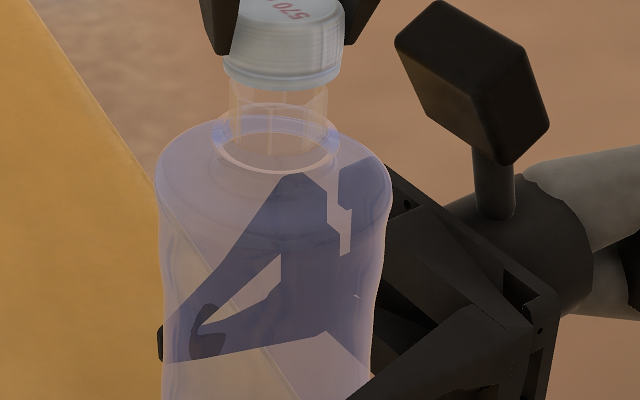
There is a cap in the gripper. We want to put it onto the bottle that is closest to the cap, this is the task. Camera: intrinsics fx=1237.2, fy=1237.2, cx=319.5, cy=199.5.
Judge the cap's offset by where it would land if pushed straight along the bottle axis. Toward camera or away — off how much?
1.6 mm toward the camera.

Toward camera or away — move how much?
1.6 mm away from the camera.

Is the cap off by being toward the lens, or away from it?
Toward the lens, 1.6 mm.

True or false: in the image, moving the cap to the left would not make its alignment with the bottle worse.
True

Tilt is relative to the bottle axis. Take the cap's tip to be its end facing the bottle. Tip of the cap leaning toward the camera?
Yes

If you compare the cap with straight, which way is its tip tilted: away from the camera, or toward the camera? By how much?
Toward the camera, 7 degrees
